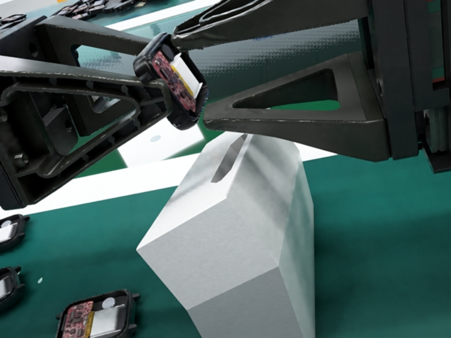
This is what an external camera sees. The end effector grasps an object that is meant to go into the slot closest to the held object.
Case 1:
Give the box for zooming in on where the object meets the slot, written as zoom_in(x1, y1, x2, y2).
zoom_in(90, 30, 310, 250)
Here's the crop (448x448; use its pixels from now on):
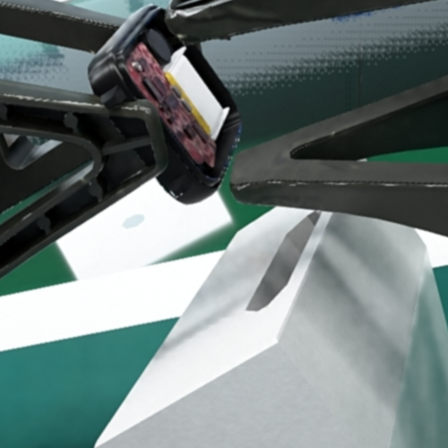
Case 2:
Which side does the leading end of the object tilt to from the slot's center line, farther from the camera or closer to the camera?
Farther
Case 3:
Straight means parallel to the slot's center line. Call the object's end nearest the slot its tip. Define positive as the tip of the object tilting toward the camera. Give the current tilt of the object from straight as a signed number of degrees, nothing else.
-8.9
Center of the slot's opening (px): (286, 257)
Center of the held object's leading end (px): (219, 168)
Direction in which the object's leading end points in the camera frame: [0.56, 0.74, 0.37]
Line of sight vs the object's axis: 75.8°
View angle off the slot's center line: 78.2°
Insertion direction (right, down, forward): [0.59, 0.78, 0.22]
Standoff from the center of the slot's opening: 25.4 mm
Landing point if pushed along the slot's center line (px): (284, 255)
